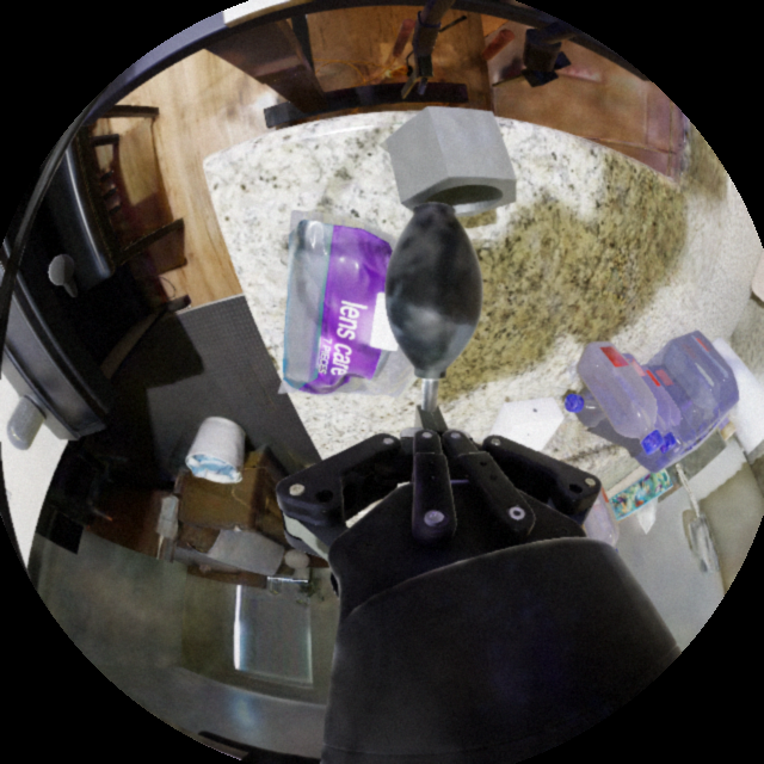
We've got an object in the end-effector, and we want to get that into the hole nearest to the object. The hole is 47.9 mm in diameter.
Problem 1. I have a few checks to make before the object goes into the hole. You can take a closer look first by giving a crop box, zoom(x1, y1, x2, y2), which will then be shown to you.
zoom(230, 70, 580, 420)
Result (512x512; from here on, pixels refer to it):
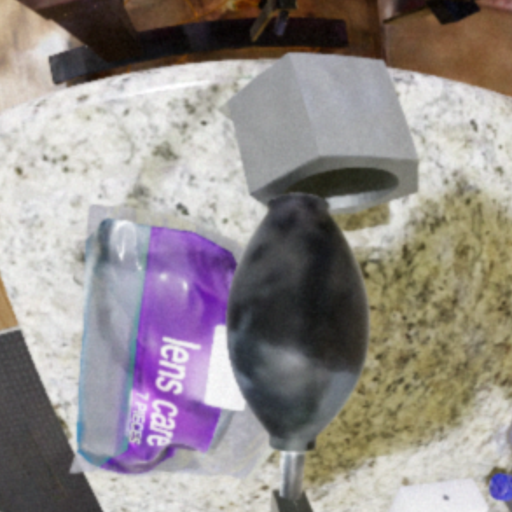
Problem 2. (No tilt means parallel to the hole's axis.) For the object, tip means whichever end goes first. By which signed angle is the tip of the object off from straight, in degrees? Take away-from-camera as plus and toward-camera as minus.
+4°
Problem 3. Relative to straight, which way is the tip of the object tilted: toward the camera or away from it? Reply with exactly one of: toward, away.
away
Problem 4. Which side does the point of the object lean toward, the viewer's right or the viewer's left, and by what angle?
The viewer's right, 10°
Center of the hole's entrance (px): (340, 190)
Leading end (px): (298, 203)
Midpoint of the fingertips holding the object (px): (285, 511)
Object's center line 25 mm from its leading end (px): (299, 263)
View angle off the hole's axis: 70 deg
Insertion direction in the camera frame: [-0.17, -0.95, -0.25]
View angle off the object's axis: 68 deg
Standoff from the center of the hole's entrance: 5.1 mm
